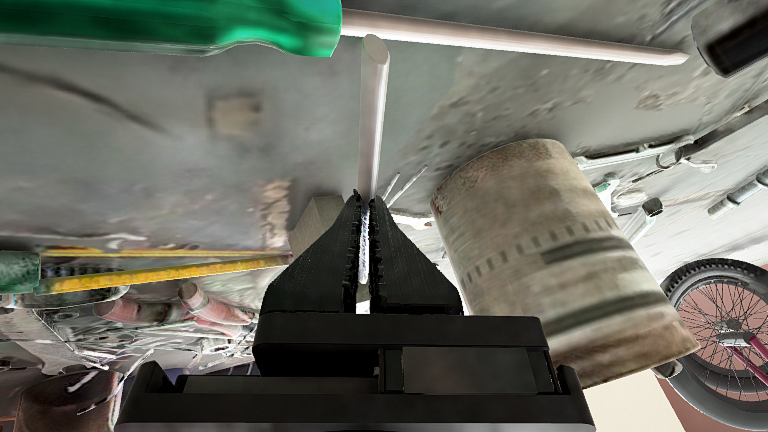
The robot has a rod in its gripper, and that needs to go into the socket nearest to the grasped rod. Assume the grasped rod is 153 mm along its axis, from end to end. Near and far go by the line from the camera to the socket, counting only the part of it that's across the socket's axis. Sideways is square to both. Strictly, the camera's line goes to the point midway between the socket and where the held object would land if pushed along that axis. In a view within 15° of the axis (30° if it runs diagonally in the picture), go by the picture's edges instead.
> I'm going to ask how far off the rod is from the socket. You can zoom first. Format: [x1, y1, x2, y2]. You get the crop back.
[300, 220, 420, 340]
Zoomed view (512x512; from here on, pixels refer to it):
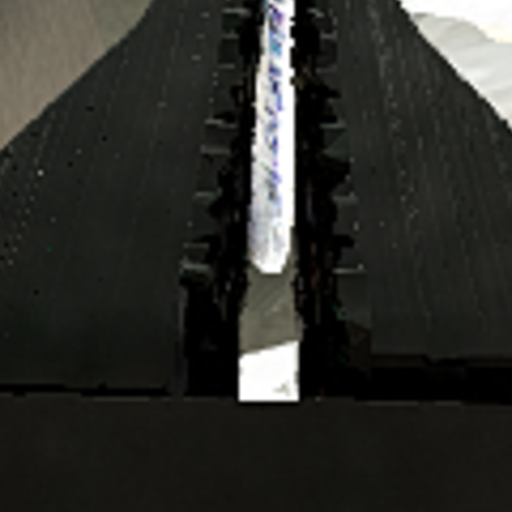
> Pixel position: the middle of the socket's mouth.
[250, 253]
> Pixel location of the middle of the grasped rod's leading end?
[260, 231]
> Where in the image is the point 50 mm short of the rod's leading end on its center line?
[272, 57]
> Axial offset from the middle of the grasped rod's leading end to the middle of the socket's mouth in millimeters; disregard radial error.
8.0 mm
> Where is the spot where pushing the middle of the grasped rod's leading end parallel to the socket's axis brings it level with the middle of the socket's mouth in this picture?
[238, 253]
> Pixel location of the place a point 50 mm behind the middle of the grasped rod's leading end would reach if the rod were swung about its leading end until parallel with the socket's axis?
[432, 59]
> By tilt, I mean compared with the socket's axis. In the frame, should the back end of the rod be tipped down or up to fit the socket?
down
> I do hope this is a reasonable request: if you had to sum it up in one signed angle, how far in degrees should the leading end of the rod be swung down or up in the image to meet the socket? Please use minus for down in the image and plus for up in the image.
+15°
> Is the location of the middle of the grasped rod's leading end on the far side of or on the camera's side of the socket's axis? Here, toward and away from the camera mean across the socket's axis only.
Camera's side
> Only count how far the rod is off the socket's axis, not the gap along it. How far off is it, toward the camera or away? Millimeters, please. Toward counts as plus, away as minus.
+1.5 mm
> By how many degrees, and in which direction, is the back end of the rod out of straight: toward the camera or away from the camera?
16°, toward the camera
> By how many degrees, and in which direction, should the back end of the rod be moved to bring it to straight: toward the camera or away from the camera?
16°, away from the camera
